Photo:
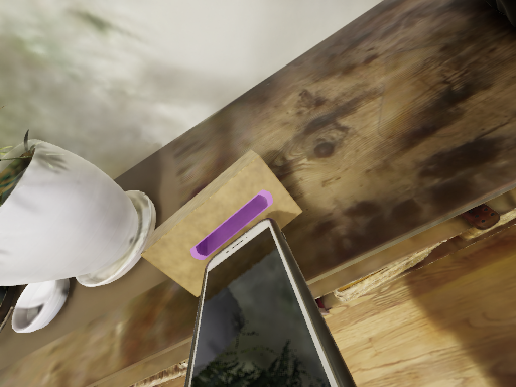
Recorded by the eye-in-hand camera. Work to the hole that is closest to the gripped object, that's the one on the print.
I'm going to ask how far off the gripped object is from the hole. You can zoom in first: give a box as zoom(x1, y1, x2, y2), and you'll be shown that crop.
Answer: zoom(160, 117, 430, 387)
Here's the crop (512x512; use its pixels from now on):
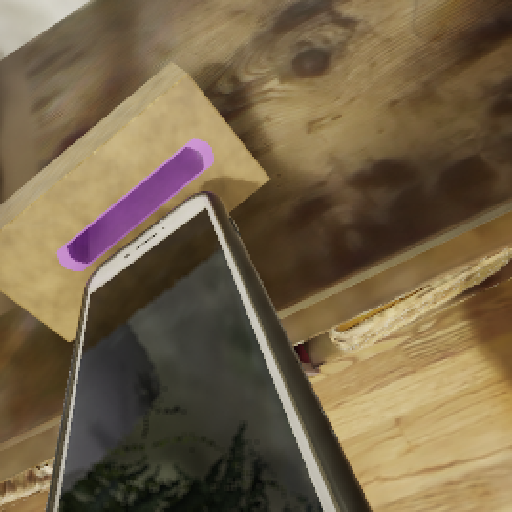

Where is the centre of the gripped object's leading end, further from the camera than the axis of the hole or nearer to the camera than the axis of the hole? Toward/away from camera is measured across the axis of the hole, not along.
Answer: Further

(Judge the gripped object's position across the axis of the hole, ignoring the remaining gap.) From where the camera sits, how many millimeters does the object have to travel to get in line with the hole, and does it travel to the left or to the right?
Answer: 4 mm, to the left

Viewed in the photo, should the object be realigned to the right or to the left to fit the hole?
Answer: Left

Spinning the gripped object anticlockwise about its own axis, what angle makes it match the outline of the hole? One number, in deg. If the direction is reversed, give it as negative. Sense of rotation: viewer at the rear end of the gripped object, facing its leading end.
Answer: 1

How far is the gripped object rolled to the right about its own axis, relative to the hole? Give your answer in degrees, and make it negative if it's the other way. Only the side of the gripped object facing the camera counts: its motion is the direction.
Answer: 1

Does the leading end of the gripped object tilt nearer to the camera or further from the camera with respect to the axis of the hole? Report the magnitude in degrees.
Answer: 1° further

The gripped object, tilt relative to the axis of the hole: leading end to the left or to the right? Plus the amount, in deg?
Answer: 4° right
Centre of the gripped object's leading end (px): (151, 234)
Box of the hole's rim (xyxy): [67, 148, 203, 262]
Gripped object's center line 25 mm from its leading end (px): (154, 266)
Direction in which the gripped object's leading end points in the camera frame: [-0.12, -0.30, 0.94]
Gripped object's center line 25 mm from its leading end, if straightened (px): (159, 266)
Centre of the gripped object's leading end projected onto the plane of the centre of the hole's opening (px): (147, 220)
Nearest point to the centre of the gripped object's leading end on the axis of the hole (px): (138, 220)
